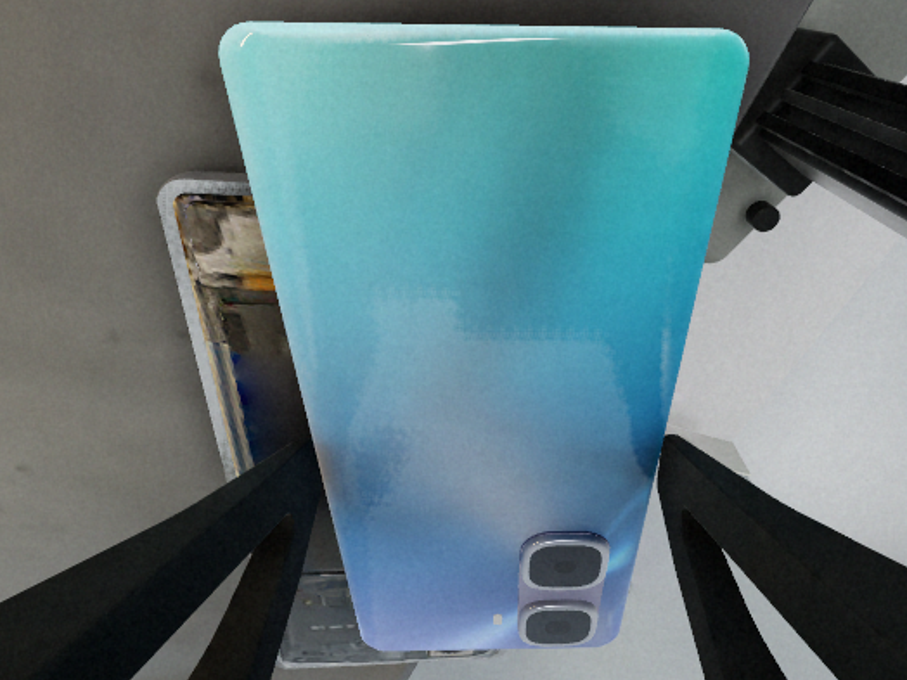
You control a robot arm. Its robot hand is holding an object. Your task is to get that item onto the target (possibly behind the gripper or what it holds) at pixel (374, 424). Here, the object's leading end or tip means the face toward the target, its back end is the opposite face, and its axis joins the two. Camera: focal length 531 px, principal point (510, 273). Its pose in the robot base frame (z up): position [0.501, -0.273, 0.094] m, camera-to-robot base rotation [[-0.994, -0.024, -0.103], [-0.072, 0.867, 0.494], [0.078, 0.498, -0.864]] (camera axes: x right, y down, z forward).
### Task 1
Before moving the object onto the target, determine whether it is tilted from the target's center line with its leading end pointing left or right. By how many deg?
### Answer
Right, 3°

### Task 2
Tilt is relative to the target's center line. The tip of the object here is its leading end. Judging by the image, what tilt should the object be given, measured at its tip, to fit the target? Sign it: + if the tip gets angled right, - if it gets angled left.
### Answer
-3°

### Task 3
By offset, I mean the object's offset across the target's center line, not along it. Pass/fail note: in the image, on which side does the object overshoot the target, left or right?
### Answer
Right

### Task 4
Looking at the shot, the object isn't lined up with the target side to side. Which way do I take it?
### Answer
Left

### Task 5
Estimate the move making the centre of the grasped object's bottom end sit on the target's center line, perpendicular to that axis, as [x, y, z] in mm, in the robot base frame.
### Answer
[24.7, 0.7, 0.0]

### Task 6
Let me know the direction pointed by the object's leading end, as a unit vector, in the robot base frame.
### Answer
[-0.06, -0.01, -1.00]

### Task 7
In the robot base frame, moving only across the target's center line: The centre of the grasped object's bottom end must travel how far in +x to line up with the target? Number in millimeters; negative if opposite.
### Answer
+25

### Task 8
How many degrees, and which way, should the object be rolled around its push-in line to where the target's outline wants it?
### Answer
5° clockwise.

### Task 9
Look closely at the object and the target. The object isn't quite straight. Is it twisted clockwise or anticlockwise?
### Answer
anticlockwise

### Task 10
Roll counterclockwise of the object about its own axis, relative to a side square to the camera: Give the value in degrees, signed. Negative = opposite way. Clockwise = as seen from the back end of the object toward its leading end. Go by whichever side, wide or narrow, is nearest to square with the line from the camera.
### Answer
+1

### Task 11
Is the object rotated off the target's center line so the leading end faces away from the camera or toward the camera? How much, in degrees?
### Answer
Toward, 1°
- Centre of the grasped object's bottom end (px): (489, 447)
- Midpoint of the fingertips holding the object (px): (490, 460)
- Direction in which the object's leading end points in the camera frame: [-0.02, -0.51, 0.86]
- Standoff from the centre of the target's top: 7 mm
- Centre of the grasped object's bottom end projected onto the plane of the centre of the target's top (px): (488, 421)
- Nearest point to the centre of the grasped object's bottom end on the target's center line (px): (369, 450)
